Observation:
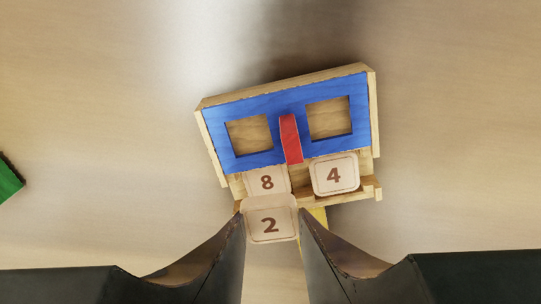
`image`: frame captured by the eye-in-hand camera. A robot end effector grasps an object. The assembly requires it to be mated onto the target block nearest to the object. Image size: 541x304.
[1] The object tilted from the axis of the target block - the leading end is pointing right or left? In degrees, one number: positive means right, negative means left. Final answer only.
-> -1
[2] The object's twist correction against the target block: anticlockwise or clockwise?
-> The twist correction is anticlockwise.
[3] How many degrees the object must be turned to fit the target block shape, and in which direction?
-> 4° counterclockwise
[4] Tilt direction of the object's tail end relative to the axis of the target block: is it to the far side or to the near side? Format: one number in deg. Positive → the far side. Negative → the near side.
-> +5
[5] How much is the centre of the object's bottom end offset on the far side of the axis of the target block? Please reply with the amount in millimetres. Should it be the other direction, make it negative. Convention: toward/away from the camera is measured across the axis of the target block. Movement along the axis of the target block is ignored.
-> -2
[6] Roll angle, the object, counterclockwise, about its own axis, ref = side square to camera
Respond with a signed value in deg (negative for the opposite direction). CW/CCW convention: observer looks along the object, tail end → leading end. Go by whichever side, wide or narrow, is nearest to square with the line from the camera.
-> +8
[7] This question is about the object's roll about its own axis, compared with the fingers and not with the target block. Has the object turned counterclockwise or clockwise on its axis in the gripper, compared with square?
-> Counterclockwise
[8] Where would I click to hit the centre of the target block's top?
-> (266, 182)
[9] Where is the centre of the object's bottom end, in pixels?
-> (270, 213)
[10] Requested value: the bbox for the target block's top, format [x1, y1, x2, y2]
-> [238, 158, 293, 203]
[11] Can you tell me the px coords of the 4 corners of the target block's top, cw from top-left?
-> (238, 167), (284, 158), (293, 195), (250, 203)
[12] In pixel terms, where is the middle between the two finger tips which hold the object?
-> (270, 206)
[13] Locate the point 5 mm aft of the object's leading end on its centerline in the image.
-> (270, 221)
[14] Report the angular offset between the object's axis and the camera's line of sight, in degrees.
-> 46
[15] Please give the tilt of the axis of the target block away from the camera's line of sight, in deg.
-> 35
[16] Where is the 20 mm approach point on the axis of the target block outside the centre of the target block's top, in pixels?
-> (266, 202)
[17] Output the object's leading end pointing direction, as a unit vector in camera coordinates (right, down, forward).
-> [-0.02, -0.56, 0.83]
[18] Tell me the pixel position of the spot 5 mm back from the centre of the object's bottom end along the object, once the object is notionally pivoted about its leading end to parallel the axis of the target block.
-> (270, 220)
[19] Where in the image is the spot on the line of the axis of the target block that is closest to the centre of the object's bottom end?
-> (266, 216)
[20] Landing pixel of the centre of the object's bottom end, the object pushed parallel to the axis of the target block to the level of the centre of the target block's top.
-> (270, 179)
